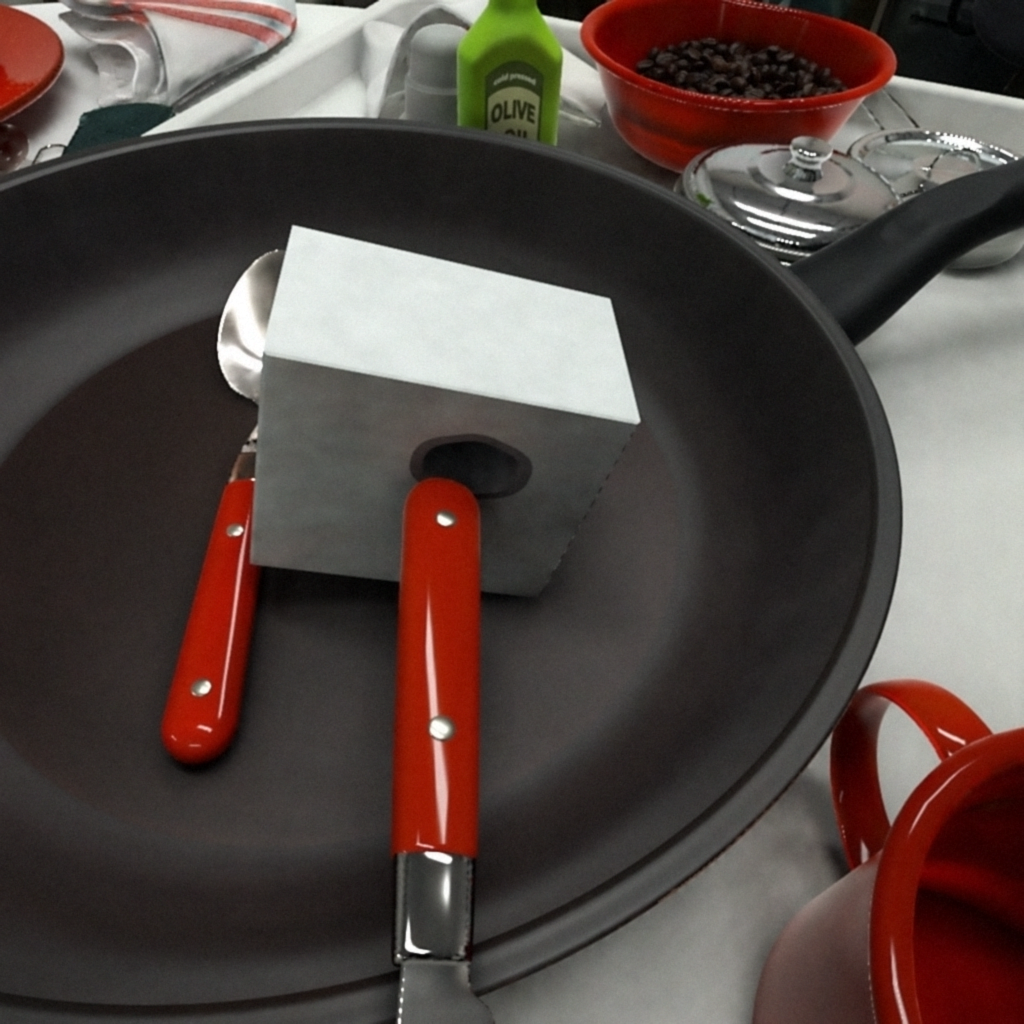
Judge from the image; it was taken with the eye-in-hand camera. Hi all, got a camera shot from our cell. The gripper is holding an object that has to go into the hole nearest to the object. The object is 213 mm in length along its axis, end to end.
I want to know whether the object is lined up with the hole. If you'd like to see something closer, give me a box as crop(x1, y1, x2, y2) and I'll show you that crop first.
crop(210, 350, 650, 790)
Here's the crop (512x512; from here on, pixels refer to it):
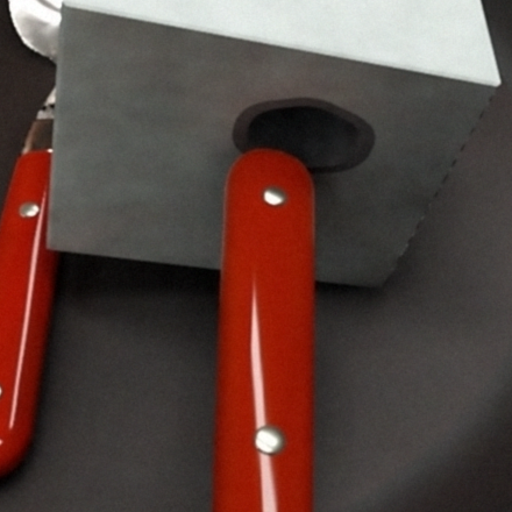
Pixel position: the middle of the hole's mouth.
[304, 138]
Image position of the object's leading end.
[270, 156]
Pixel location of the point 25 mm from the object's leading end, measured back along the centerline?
[268, 248]
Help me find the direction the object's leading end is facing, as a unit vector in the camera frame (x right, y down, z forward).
[-0.05, -0.71, 0.70]
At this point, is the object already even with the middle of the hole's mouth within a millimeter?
Yes
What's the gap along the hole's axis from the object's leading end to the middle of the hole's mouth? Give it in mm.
0.5 mm
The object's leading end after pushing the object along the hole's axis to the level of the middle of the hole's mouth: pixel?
[270, 154]
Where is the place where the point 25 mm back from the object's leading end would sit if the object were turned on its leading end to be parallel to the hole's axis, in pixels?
[270, 255]
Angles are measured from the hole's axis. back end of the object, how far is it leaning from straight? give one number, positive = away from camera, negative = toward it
-5°
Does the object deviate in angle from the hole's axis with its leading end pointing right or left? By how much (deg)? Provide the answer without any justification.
1° right
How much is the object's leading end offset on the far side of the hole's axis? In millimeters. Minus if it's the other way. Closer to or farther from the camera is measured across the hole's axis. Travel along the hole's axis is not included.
4.8
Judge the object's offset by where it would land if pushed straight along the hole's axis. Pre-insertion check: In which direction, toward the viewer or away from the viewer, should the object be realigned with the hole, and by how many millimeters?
Toward the viewer, 4.8 mm
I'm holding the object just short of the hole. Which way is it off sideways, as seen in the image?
Left.
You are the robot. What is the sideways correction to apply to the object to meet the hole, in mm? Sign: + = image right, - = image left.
+7.0 mm
